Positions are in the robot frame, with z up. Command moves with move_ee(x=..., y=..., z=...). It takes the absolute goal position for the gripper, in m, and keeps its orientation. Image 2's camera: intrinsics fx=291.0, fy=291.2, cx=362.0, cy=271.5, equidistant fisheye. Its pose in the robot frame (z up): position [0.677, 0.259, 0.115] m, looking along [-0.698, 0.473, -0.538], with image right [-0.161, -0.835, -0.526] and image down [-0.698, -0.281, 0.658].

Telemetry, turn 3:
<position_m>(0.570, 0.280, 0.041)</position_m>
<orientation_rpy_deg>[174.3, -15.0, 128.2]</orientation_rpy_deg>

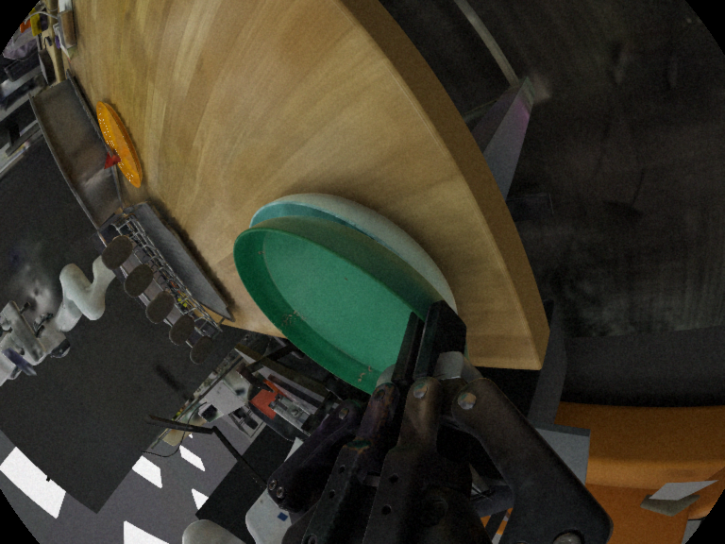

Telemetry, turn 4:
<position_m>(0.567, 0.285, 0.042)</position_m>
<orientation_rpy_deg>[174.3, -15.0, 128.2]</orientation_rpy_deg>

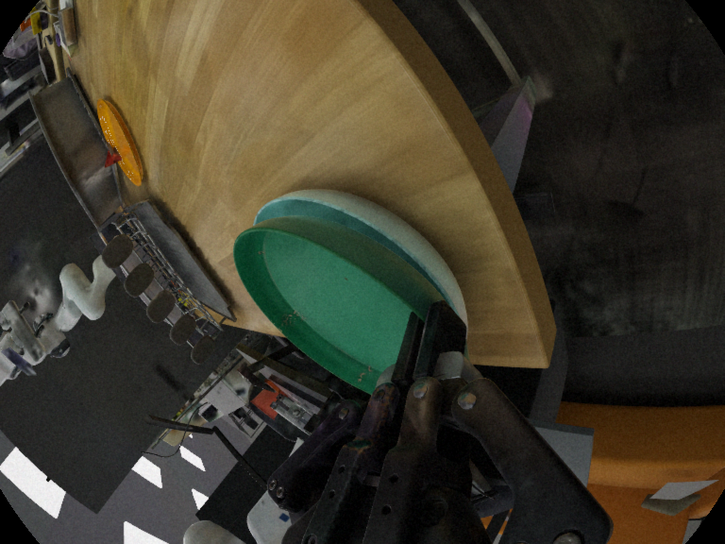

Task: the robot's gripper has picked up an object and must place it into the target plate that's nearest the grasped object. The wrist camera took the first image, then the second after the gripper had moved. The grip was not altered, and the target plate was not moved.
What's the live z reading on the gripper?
0.042 m
